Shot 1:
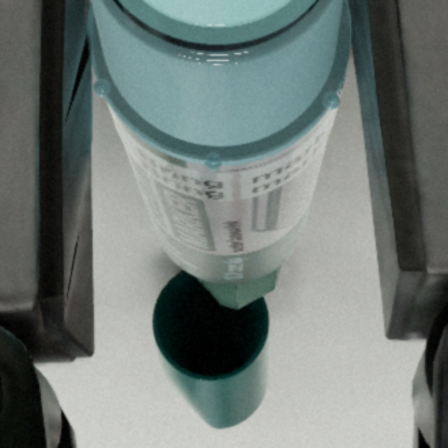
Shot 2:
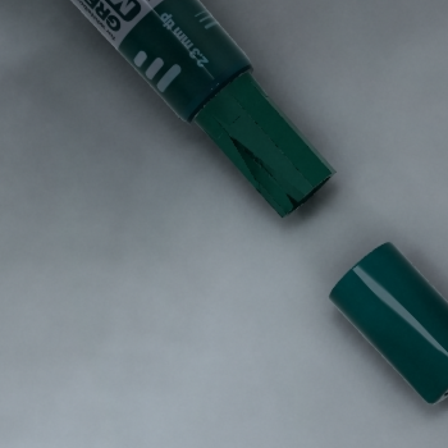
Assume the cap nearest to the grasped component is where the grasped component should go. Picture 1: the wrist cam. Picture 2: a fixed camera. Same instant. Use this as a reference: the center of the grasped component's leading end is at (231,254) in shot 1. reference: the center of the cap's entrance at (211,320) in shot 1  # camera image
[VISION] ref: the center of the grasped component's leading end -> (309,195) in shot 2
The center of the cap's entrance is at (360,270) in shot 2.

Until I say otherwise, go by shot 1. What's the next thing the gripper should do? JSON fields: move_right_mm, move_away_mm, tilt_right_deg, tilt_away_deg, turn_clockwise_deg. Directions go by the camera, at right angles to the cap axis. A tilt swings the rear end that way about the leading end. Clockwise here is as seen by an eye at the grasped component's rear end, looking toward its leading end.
{"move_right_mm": -3.6, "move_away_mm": -3.0, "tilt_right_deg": 0, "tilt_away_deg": 9, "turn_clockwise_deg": 0}
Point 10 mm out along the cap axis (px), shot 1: (209,299)
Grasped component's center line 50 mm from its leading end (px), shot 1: (227,168)
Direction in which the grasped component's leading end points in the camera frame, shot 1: [0.04, 0.39, 0.92]
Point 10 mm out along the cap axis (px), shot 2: (328,236)
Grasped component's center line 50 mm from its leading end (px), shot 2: (156,23)
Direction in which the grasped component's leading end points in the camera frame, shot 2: [0.65, 0.75, -0.10]
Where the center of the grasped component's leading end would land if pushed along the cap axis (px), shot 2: (372,262)
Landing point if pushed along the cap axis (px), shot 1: (233,299)
